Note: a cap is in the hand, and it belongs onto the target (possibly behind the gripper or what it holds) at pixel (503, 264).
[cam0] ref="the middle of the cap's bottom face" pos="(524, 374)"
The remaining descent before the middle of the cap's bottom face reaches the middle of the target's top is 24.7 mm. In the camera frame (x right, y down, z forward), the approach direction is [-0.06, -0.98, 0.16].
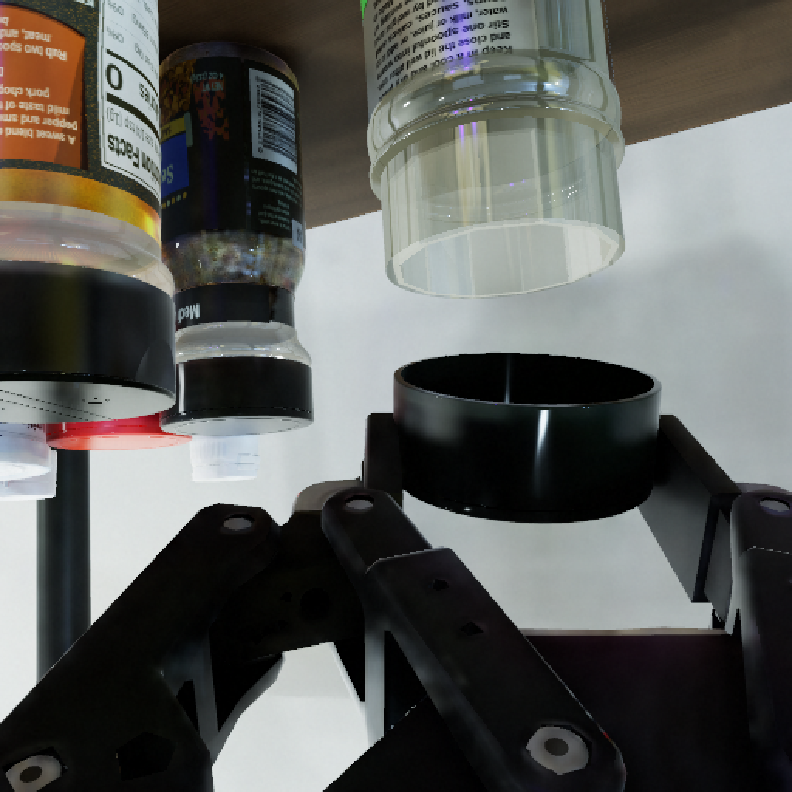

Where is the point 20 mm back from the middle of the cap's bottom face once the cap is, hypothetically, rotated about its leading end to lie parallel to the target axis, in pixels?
(533, 471)

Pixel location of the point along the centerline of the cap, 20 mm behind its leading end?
(520, 467)

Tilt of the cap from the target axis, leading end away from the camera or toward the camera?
toward

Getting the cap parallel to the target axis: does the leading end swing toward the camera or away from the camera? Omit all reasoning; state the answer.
away

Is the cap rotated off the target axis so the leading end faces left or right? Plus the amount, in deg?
right, 8 degrees

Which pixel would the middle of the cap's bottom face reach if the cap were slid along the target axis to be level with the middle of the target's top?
(513, 260)

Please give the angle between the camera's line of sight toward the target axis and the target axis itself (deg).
72 degrees

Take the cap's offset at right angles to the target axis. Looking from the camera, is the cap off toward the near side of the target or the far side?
Near side

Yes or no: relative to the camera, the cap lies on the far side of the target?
No
